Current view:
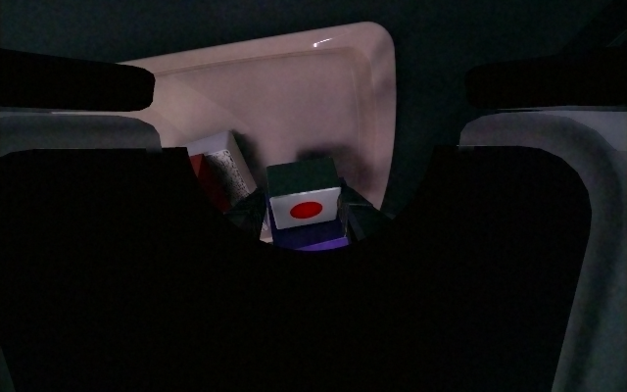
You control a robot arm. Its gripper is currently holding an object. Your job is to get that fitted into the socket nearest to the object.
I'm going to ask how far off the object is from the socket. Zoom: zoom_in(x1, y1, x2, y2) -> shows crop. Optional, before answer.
zoom_in(200, 120, 360, 280)
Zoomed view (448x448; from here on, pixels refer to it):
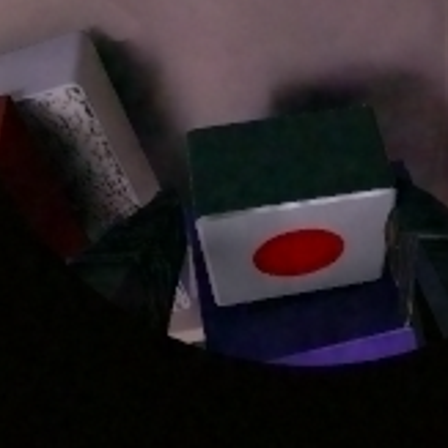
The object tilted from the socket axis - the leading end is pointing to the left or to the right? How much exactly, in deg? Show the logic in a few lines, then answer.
Leading end at (292, 255)
30 mm back along its center line: (286, 178)
If it were straight, that would be at (275, 180)
The difference has a component of 10.7 px to the right
At about 5.18 px/mm, that's 10.7 / 5.18 = 2.1 mm
Its back end leans asin(2.1 / 30) = 4° that way, so its leading end points to the left
=> Left, 4 degrees
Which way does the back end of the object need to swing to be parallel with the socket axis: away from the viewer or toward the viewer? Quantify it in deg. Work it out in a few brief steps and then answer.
Leading end at (292, 255)
30 mm back along its center line: (286, 178)
If it were straight, that would be at (275, 180)
The difference has a component of 0.1 px away from the viewer
At about 4.19 px/mm, that's 0.1 / 4.19 = 0.0 mm
Its back end leans asin(0.0 / 30) = 0° that way
=> 0 degrees
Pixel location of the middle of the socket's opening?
(315, 254)
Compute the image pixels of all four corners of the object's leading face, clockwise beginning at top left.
(207, 231), (362, 206), (382, 280), (216, 308)
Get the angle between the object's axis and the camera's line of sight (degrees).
30 degrees
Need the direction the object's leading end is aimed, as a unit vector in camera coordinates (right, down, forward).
[0.01, 0.55, 0.84]
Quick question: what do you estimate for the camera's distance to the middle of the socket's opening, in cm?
17.0 cm
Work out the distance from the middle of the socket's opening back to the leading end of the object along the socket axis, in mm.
1.3 mm
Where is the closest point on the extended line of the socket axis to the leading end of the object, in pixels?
(314, 252)
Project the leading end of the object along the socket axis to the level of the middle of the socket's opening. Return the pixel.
(293, 257)
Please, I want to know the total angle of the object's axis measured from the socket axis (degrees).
4 degrees
